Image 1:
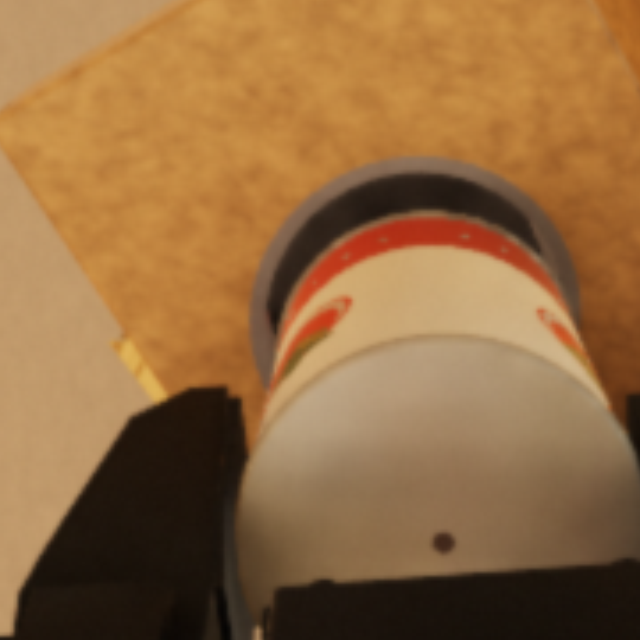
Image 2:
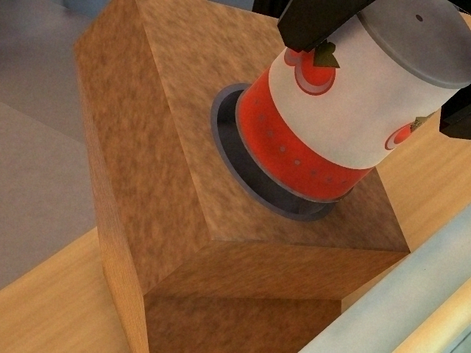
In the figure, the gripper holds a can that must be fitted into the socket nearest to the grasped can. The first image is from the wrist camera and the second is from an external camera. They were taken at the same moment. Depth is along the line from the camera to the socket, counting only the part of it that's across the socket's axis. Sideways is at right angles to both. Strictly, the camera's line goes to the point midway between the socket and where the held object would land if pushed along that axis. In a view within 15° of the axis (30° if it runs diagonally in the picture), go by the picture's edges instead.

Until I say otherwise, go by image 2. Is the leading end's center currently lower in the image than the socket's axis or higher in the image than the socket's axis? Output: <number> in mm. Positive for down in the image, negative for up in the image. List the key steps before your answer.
Leading end at (296, 141), socket at (276, 150)
Gap along the axis ≈ 9.9 mm
Pushed straight in, it lands at (277, 158)
Its miss has a component of 6.3 px down in the image
Scale that way ≈ 3.13 px/mm
Offset = 6.3 / 3.13 = 2.0 mm
Final answer: 2.0

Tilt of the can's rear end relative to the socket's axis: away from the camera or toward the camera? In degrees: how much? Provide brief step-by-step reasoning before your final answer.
Leading end at (296, 141)
50 mm back along its center line: (397, 39)
If it were straight, that would be at (408, 47)
The difference has a component of 2.9 px toward the camera
At about 1.58 px/mm, that's 2.9 / 1.58 = 1.8 mm
Its rear end leans asin(1.8 / 50) = 2° that way, so its leading end points away from the camera
Final answer: toward, 2 degrees

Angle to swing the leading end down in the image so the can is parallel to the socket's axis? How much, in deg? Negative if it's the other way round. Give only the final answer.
-4

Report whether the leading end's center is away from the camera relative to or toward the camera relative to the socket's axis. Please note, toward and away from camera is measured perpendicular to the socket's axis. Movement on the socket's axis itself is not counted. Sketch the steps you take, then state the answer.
Image 2: leading end at (296, 141), socket at (276, 150)
Image 1: leading end at (428, 359), socket at (416, 319)
Let g be the gap along the axis, d the offset away from image 2's camera, and s the offset downward in image 2
s ≈ 2.0 mm
In image 2 it looks 6.7 mm out along the axis: 0.82 g + 0.57 d = 6.7
In image 1 it looks 6.2 mm out along the axis: 0.32 g - 0.68 d + 0.66 s = 6.2
Solving: g = 9.9 mm, d = -2.5 mm
Final answer: toward
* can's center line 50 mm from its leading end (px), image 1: (440, 504)
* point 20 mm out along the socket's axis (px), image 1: (430, 362)
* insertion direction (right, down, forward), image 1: [-0.09, -0.18, 0.98]
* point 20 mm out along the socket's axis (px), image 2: (316, 116)
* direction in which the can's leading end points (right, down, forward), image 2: [-0.54, 0.56, 0.63]
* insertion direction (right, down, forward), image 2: [-0.60, 0.52, 0.61]
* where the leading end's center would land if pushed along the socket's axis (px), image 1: (421, 338)

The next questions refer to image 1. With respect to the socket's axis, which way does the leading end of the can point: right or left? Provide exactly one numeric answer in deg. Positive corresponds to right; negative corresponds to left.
4
